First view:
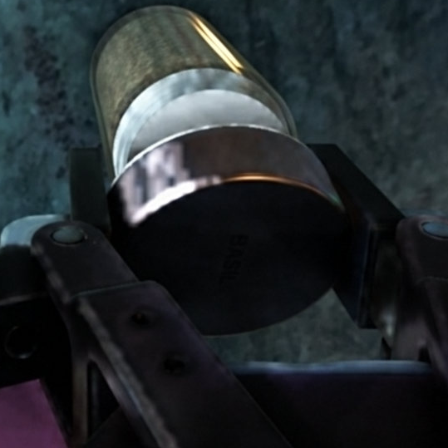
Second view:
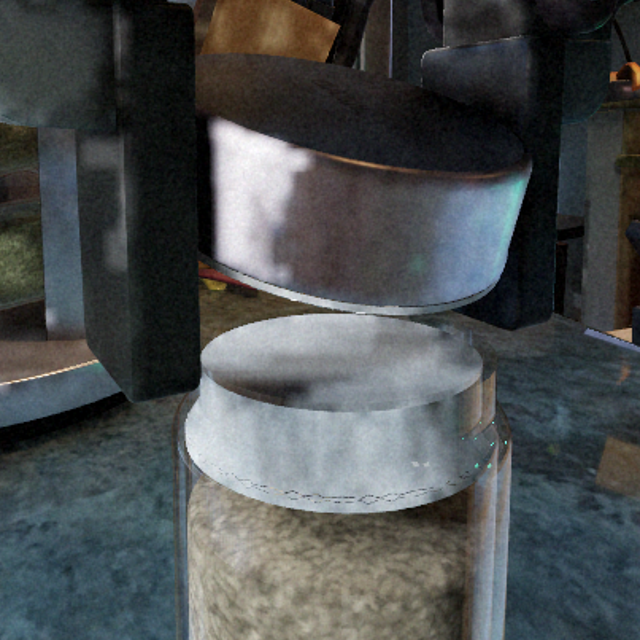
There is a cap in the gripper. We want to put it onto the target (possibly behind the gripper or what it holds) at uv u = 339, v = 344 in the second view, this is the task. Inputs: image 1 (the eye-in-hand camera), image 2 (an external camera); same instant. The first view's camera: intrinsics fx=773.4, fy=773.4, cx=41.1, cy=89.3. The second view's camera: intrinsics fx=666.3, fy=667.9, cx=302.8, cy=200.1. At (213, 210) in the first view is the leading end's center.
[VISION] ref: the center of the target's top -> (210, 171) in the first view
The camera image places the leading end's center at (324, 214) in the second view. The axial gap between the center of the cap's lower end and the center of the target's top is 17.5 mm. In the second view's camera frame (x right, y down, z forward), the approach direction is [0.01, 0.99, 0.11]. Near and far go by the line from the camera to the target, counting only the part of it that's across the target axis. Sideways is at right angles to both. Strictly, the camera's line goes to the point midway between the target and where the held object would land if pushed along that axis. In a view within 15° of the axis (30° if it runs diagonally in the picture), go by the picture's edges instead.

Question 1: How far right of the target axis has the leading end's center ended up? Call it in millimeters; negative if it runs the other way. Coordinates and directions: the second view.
-1.9
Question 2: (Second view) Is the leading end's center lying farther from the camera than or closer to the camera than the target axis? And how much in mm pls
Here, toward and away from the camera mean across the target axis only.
Closer, 2.1 mm
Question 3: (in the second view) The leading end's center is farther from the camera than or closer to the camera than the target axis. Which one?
Closer
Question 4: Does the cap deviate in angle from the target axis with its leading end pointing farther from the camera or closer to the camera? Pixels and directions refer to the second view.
Farther
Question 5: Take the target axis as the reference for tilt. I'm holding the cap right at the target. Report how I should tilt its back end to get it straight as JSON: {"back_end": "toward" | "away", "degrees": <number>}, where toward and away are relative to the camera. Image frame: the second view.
{"back_end": "away", "degrees": 16.0}
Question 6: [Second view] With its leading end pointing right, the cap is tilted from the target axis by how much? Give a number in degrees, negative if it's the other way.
-12.6
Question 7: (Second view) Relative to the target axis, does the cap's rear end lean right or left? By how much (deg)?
Right, 12.6°
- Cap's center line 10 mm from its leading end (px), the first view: (225, 248)
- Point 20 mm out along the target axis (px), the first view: (230, 211)
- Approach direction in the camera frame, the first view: [0.02, -0.29, 0.96]
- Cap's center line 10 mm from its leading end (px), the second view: (341, 140)
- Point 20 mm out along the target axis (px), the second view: (339, 193)
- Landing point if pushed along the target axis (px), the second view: (325, 349)
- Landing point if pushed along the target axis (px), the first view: (197, 175)
